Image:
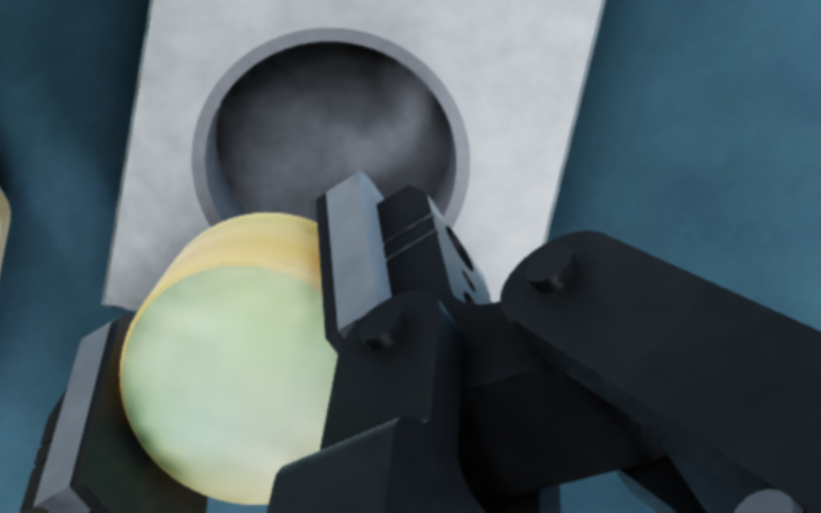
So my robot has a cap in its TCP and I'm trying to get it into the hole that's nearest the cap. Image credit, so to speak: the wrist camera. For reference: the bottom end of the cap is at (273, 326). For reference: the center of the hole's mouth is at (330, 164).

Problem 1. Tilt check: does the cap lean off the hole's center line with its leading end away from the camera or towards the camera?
Away

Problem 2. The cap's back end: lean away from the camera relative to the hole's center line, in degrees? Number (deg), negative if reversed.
-3

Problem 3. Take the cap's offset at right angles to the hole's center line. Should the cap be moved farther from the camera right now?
No

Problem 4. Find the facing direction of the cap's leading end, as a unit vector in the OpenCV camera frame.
[0.10, -0.18, 0.98]

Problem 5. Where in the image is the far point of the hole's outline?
(310, 280)

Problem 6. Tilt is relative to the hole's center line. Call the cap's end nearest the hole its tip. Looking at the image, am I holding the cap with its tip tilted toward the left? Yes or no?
No

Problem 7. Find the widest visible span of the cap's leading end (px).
237

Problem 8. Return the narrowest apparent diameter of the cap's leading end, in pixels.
221

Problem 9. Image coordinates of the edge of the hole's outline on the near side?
(350, 42)

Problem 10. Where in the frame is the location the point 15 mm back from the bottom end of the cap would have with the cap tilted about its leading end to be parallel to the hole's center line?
(263, 376)

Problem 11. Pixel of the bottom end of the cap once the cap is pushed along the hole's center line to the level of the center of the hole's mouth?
(278, 296)
